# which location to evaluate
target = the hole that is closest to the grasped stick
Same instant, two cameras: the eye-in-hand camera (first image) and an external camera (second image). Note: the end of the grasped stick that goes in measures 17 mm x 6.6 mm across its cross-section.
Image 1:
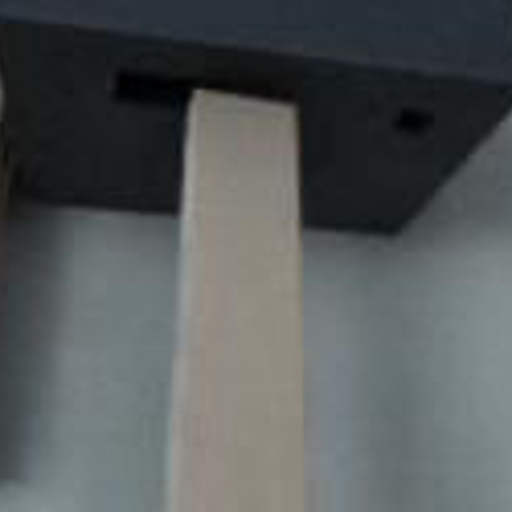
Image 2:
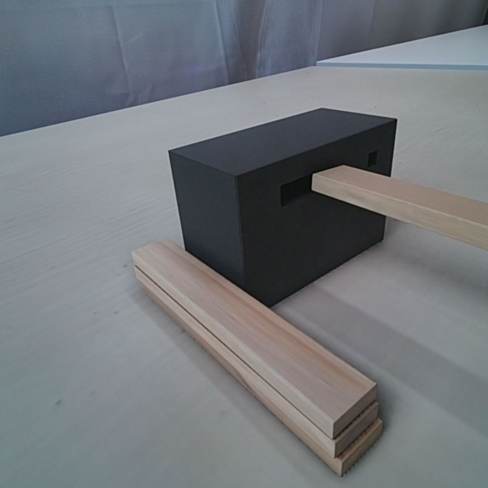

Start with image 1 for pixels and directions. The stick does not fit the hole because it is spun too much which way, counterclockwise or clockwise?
clockwise
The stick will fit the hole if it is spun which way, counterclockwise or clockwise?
counterclockwise
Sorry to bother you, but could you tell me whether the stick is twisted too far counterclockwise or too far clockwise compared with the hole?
Clockwise
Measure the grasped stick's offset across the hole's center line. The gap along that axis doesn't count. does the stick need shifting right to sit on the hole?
no
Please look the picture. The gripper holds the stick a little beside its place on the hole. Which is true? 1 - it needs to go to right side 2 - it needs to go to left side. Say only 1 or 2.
2
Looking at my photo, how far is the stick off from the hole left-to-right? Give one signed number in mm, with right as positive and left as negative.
+12.0 mm
